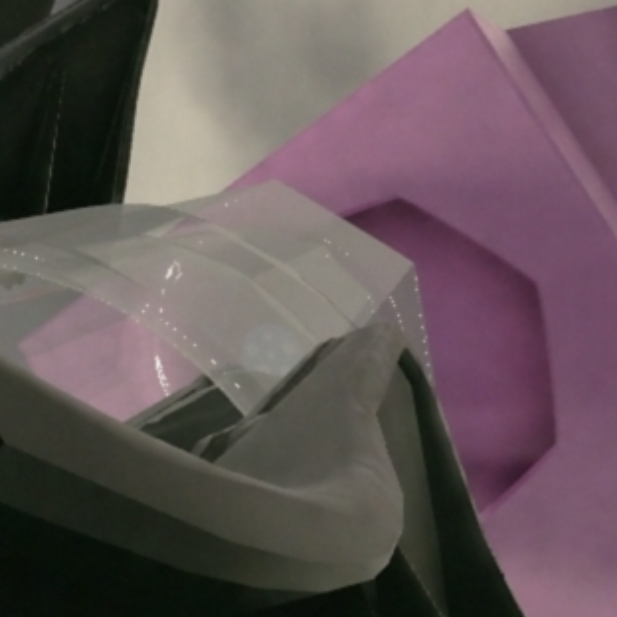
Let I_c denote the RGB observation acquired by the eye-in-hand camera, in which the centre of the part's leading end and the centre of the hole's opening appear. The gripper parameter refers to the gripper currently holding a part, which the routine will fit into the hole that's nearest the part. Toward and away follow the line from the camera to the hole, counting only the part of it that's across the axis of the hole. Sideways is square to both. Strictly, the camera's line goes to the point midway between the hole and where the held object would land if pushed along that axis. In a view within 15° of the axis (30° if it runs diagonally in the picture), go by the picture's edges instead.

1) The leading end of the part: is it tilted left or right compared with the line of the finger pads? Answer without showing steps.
right
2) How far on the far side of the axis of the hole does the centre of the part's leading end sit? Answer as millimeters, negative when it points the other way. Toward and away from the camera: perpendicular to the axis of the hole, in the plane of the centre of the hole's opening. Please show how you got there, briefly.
Leading end at (274, 352), hole at (378, 380)
Gap along the axis ≈ 6.1 mm
Pushed straight in, it lands at (286, 347)
Its miss has a component of 67.6 px away from the camera
Scale that way ≈ 4.8 px/mm
Offset = 67.6 / 4.8 = 14.1 mm
Final answer: 14.1
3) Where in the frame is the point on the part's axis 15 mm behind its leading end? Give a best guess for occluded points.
(245, 379)
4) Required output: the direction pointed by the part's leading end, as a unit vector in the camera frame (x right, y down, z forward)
[0.28, -0.28, 0.92]
